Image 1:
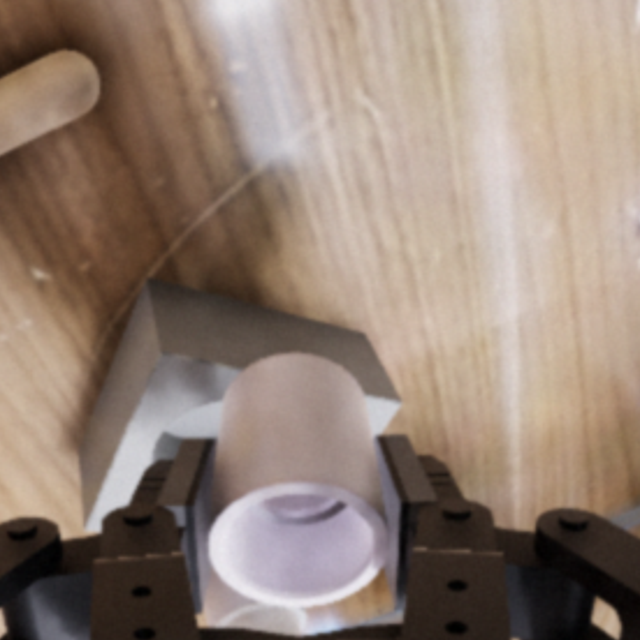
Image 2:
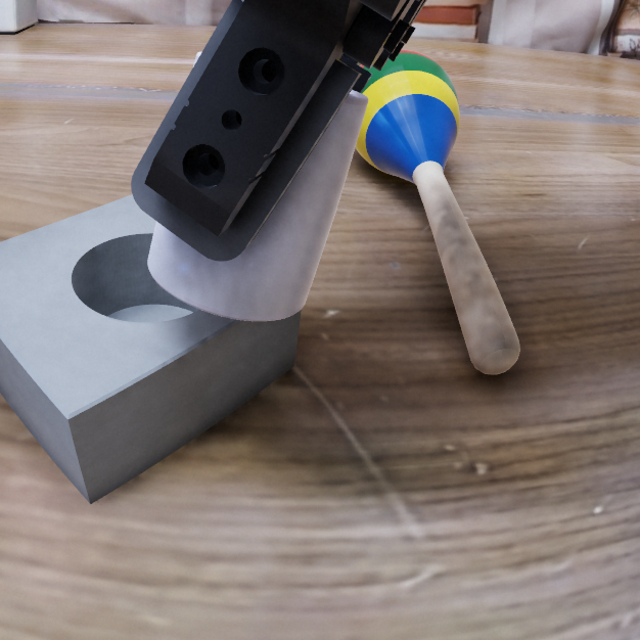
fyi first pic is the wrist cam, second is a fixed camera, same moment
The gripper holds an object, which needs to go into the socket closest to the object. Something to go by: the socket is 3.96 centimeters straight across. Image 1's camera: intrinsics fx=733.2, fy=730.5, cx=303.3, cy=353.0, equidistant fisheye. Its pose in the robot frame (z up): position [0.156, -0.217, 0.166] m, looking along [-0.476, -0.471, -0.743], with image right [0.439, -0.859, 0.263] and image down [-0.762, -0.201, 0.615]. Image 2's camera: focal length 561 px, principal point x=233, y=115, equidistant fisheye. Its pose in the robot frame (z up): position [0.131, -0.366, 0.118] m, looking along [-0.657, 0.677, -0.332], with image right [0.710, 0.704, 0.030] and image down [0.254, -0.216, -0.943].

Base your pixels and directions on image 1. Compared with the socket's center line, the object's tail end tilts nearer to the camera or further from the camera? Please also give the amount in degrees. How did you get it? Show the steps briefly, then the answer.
If it were straight, the object would be seen about 46° from end-on
It's seen about 35° from end-on
Its tail end leans 46 - 35 = 11° nearer to the camera, so its leading end points further from the camera
Answer: Nearer, 11 degrees

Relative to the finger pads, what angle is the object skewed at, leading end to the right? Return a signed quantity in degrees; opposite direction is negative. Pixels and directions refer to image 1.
-1

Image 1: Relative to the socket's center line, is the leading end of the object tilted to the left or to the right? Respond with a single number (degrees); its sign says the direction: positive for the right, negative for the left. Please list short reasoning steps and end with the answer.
Leading end at x=294, y=414
30 mm back along its center line: x=296, y=501
If it were straight, that would be at x=331, y=512
The difference has a component of 30.0 px to the left
At about 4.95 px/mm, that's 30.0 / 4.95 = 6.1 mm
Its tail end leans asin(6.1 / 30) = 12° that way, so its leading end points to the right
Answer: 12

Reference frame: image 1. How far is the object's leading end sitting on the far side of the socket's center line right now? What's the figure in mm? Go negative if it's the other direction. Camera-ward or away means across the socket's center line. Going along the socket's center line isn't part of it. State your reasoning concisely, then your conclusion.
Image 1: leading end at x=294, y=414, socket at x=224, y=454
Image 2: leading end at x=227, y=278, socket at x=147, y=273
Let g be the gap along the axis, d the offset away from image 1's camera, and s the offset to the right in image 1
s ≈ 19.4 mm
In image 1 it looks -5.0 mm out along the axis: 0.74 g + 0.67 d - 0.04 s = -5.0
In image 2 it looks 16.3 mm across the axis (right is positive): -0.95 d - 0.3 s = 16.3
Solving: g = 15.4 mm, d = -23.3 mm
Answer: -23.3

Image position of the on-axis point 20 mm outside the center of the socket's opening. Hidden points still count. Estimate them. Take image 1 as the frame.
x=240, y=511

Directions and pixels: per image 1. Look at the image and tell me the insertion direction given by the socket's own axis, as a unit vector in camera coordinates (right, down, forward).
[-0.26, -0.62, 0.74]

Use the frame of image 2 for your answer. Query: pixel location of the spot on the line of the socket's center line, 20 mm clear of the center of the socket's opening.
x=144, y=205

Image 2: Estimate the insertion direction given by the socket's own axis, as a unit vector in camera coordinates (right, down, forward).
[-0.03, 0.94, 0.33]

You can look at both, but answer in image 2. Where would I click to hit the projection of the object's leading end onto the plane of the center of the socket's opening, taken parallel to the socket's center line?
x=225, y=334

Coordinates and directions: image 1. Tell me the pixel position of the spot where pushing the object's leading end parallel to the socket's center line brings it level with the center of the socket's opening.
x=278, y=372
